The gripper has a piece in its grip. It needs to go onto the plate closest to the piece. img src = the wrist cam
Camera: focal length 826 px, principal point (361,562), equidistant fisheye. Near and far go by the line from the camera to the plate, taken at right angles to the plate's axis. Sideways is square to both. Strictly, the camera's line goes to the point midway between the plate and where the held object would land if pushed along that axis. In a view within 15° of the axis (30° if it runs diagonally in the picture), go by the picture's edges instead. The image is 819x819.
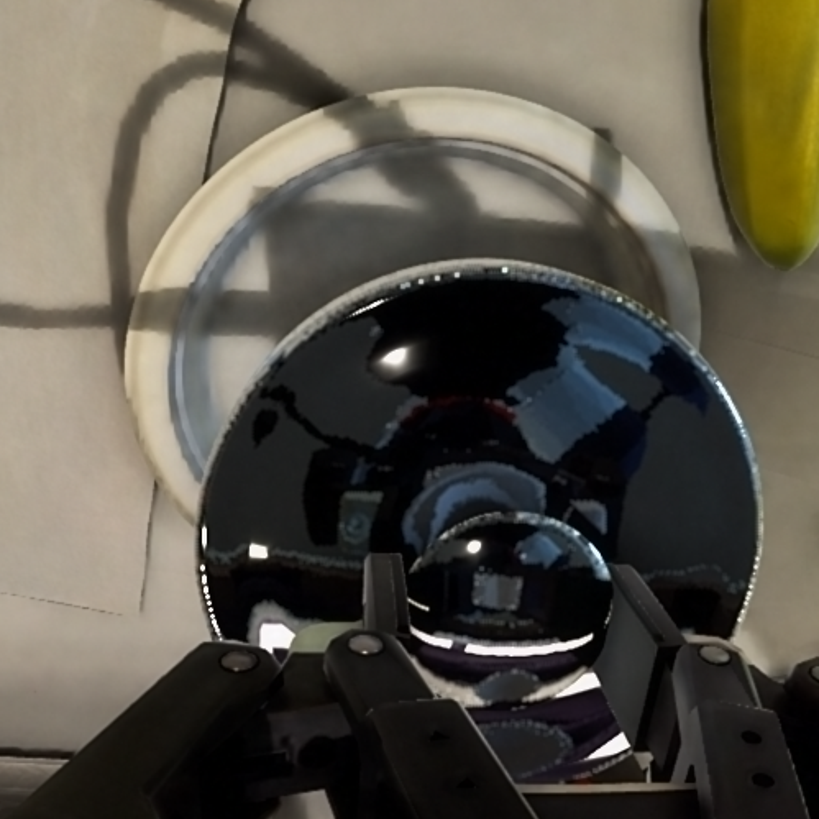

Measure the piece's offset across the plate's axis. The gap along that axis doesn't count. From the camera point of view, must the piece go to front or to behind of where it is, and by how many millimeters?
To front, 22 mm
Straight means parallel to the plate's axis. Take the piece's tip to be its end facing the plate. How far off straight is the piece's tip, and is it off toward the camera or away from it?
21°, away from the camera
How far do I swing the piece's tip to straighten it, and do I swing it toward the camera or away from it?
21°, toward the camera
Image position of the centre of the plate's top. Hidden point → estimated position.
(432,388)
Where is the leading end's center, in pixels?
(480,539)
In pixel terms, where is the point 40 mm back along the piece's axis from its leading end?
(506,613)
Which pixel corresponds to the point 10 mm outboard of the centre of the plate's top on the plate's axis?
(440,409)
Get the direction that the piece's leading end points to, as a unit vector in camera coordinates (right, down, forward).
[0.01, -0.39, 0.92]
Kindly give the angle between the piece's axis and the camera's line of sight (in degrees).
22°
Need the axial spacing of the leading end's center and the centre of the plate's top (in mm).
35 mm
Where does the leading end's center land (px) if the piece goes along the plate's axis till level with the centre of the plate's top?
(450,454)
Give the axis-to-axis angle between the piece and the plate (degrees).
21°
